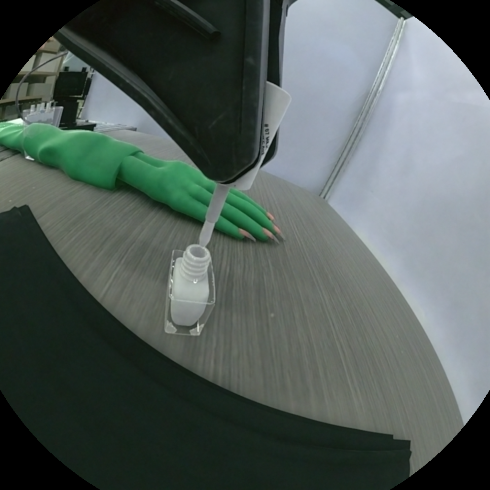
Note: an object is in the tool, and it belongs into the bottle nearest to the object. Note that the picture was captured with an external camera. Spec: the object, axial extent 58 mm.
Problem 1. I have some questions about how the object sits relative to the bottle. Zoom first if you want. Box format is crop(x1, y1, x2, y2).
crop(120, 180, 280, 340)
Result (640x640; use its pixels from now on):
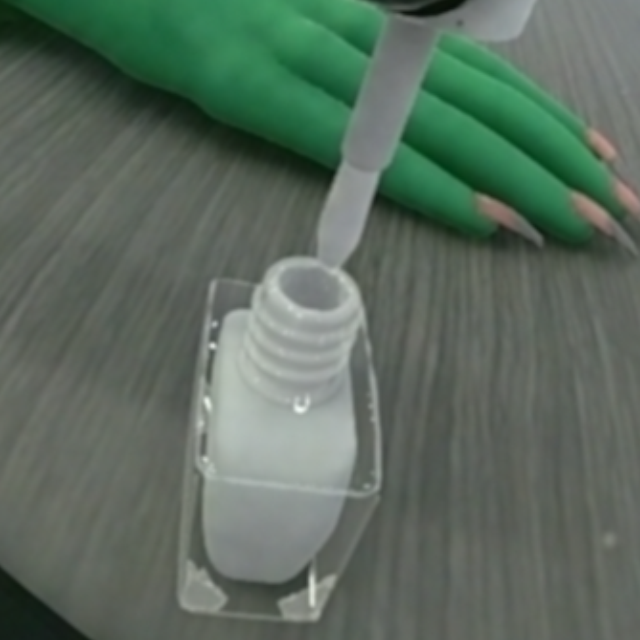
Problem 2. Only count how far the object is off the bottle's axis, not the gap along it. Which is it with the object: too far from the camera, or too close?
Too close to the camera, 5.1 mm.
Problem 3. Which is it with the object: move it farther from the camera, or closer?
Move it farther from the camera, 5.1 mm.
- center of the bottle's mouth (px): (313, 286)
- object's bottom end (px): (328, 263)
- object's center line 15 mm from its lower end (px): (376, 125)
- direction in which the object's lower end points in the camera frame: [-0.38, 0.76, 0.52]
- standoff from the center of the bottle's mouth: 7.0 mm
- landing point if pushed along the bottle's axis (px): (311, 318)
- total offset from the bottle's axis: 5.1 mm
